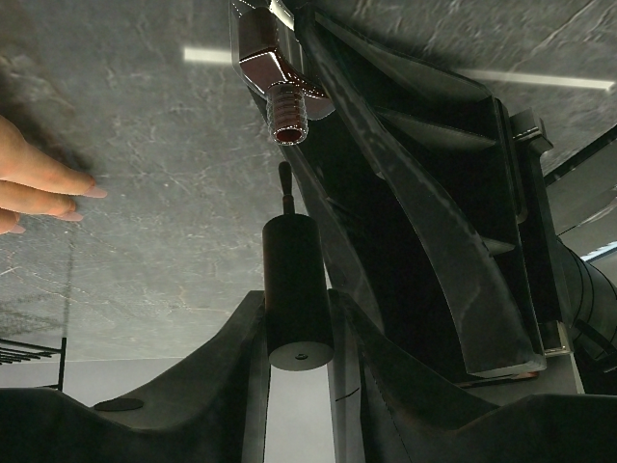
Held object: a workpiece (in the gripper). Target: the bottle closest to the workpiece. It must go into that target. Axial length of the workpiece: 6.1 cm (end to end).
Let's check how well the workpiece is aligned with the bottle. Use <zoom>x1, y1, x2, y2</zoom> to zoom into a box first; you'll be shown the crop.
<zoom>180, 80, 380, 280</zoom>
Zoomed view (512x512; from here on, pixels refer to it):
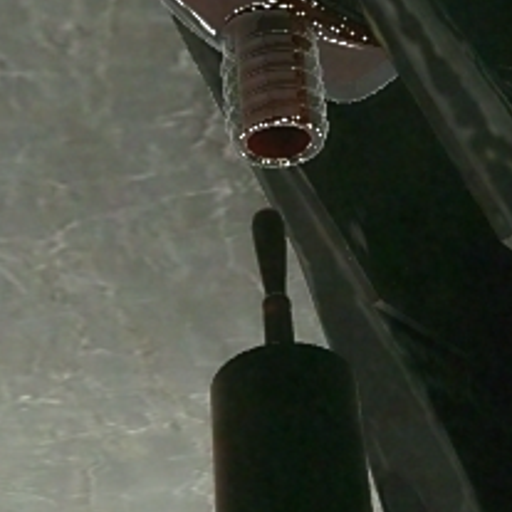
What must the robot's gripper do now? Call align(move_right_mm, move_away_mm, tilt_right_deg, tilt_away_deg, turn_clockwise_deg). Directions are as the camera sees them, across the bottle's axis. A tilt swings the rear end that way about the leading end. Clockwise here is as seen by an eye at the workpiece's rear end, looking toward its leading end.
align(1.9, -0.2, -1, 18, 0)
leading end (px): [267, 216]
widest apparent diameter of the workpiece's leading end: 34 px
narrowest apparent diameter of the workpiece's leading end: 24 px
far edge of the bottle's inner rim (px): [279, 159]
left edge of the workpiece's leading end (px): [250, 218]
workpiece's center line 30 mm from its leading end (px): [285, 428]
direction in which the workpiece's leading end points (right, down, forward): [-0.09, -0.78, 0.62]
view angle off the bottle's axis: 59°
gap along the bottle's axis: 9 mm
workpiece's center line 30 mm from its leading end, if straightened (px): [284, 469]
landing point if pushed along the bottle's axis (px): [262, 144]
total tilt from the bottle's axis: 18°
